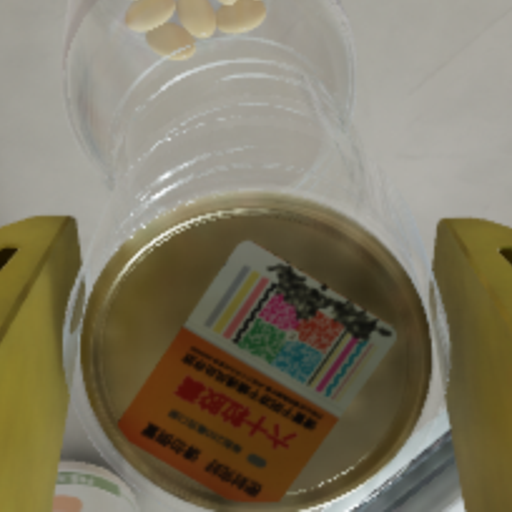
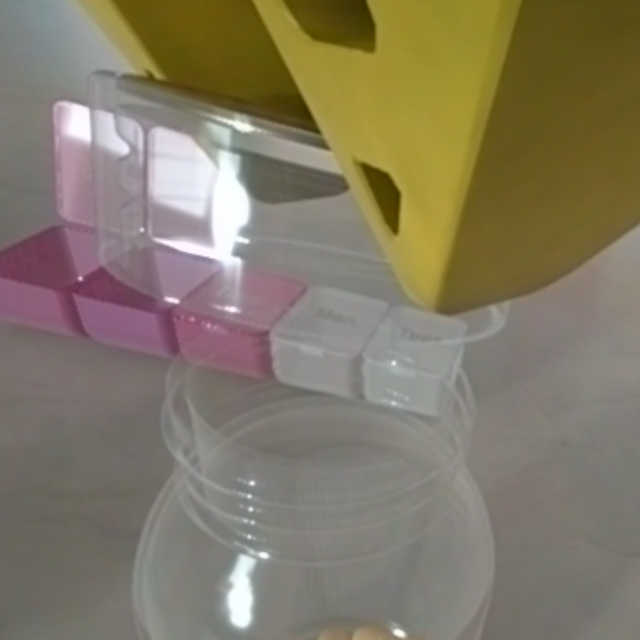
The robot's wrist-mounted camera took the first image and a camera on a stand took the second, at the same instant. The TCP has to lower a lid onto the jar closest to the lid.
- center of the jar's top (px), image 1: [243, 205]
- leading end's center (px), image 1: [257, 273]
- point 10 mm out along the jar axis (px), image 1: [256, 259]
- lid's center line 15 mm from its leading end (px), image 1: [254, 361]
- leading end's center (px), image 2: [328, 282]
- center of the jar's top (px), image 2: [331, 375]
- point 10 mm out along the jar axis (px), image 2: [330, 302]
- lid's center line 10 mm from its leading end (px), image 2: [336, 185]
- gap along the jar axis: 12.3 mm
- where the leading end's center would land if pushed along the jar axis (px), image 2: [329, 374]
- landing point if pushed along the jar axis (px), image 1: [240, 206]
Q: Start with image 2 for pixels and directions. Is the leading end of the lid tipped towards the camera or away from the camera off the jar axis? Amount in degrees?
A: towards, 14°
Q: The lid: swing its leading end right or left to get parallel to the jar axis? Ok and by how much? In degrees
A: right, 5°
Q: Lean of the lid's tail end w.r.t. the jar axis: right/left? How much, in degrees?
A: right, 5°
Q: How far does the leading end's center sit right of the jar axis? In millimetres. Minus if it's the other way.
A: -0.2
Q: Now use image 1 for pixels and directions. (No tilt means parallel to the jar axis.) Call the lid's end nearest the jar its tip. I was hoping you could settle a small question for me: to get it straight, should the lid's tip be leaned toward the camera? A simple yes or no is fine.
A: Yes
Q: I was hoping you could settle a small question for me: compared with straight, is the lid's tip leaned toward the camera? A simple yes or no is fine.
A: No
